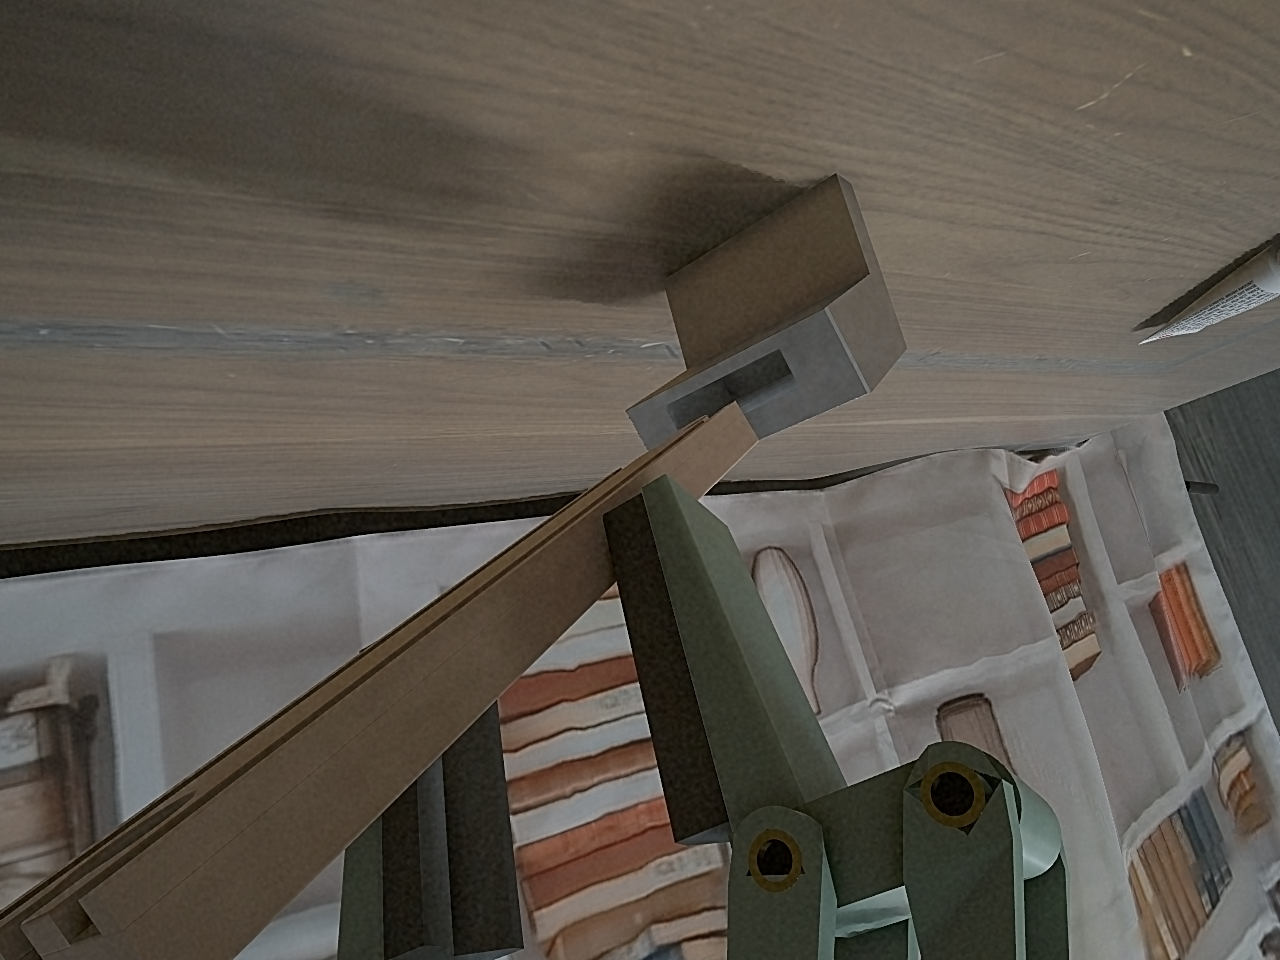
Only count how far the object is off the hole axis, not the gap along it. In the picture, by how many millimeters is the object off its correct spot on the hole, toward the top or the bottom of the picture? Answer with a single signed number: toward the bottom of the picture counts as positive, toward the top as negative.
+4 mm

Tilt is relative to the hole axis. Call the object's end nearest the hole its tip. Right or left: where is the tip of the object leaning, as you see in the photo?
left

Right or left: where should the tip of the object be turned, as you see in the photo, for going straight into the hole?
right

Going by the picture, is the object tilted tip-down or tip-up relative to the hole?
tip-down

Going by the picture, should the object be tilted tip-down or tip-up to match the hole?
tip-up

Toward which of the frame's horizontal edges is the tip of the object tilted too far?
Toward the bottom edge

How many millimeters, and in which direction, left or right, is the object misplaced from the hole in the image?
2 mm, right

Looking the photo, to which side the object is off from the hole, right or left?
Right

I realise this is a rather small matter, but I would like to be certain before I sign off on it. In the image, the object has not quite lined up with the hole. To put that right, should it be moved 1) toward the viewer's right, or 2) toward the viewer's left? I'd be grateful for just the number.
2

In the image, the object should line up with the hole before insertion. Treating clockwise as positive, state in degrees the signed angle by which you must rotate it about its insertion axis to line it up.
+4°
